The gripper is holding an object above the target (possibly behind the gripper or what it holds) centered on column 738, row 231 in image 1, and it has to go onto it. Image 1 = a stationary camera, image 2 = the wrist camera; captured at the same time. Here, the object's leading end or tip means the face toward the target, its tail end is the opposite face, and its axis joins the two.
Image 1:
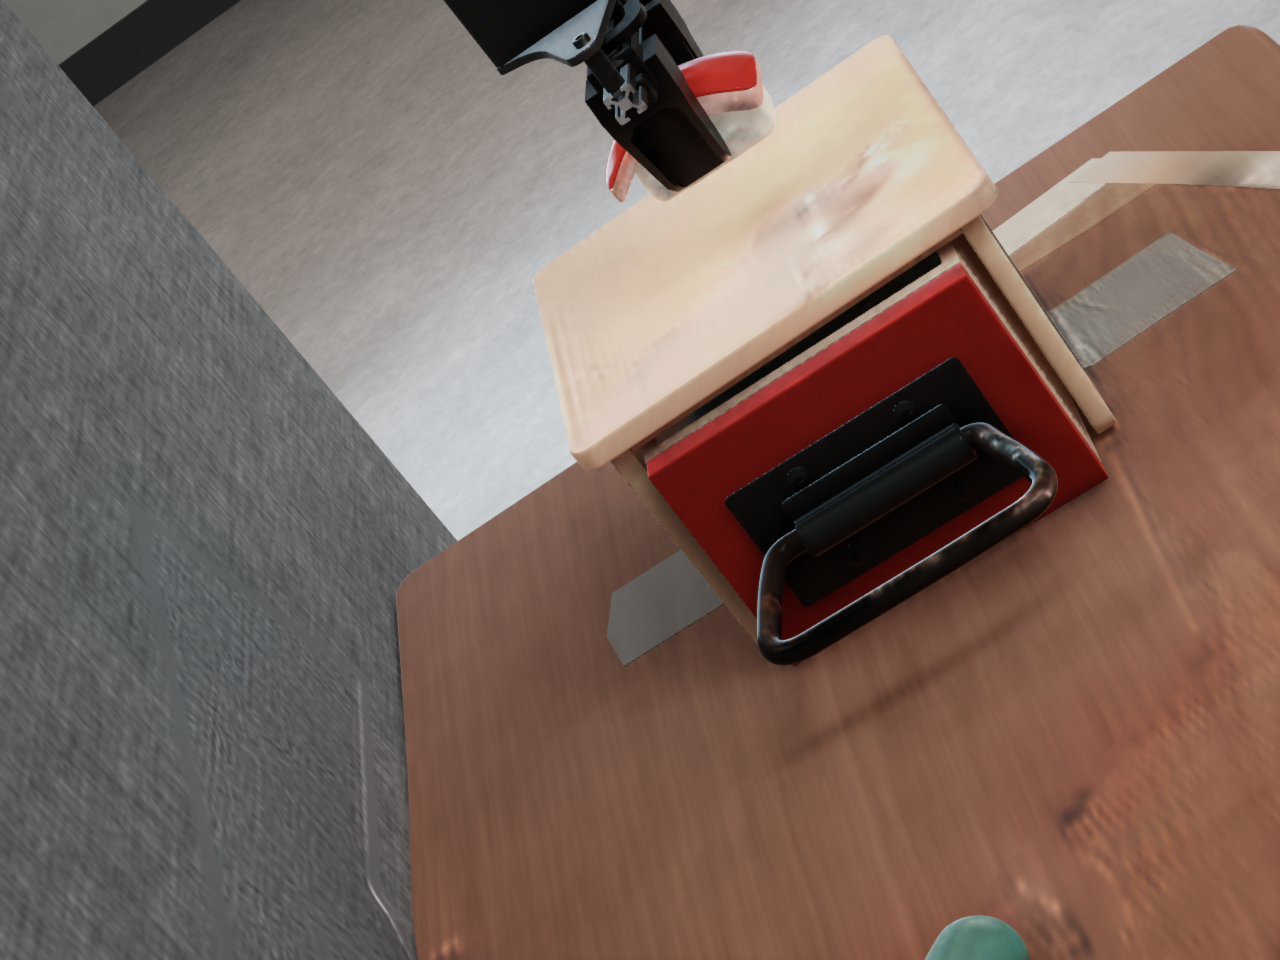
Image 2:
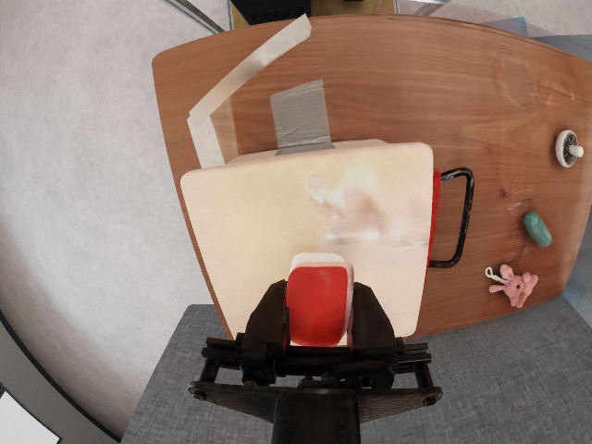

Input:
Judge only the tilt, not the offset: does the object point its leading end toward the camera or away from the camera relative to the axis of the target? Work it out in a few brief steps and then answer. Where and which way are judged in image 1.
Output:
If it were straight, the object would be seen about 69° from end-on
It's seen about 71° from end-on
Its tail end leans 71 - 69 = 2° away from the camera, so its leading end points toward the camera
So: toward
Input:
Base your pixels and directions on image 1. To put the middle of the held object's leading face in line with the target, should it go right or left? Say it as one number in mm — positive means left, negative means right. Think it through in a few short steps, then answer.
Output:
Leading end at [717, 154], target at [738, 231]
Gap along the axis ≈ 26.7 mm
Pushed straight on, it lands at [761, 216]
Its miss has a component of 27.2 px right
Scale that way ≈ 3.01 px/mm
Offset = 27.2 / 3.01 = 9.0 mm
So: 9.0
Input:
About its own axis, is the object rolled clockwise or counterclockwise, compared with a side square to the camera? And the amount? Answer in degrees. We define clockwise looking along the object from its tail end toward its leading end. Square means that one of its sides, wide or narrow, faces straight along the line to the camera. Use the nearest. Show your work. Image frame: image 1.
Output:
Across its leading end, its midline runs from [658, 193] to [777, 116]
Square to the camera, that would run from [660, 198] to [775, 111]
So it's rolled about 12° clockwise
So: clockwise, 12 degrees
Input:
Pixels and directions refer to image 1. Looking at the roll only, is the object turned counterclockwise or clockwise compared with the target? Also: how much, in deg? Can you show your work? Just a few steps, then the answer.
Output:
Across its leading end, its midline runs from [658, 193] to [777, 116]
Matched to the target, that would run from [659, 196] to [776, 112]
So it's rolled about 7° clockwise
So: clockwise, 7 degrees
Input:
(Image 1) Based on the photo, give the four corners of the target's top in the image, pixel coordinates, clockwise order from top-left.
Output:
[528, 274], [887, 28], [990, 178], [570, 460]
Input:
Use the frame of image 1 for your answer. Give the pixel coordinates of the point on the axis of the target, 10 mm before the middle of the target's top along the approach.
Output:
[722, 208]
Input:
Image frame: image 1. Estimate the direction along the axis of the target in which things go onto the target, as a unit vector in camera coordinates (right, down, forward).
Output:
[0.56, 0.71, 0.43]
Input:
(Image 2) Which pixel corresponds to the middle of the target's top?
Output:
[317, 273]
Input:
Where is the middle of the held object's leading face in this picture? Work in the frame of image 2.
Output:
[317, 287]
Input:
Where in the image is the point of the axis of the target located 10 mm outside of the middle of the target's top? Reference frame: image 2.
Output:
[317, 282]
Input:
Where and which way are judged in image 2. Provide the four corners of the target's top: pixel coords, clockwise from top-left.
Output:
[176, 175], [434, 143], [415, 335], [237, 349]
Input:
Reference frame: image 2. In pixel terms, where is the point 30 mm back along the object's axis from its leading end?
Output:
[316, 327]
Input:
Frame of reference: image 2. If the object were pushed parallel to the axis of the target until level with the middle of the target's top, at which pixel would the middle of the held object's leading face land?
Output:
[316, 261]
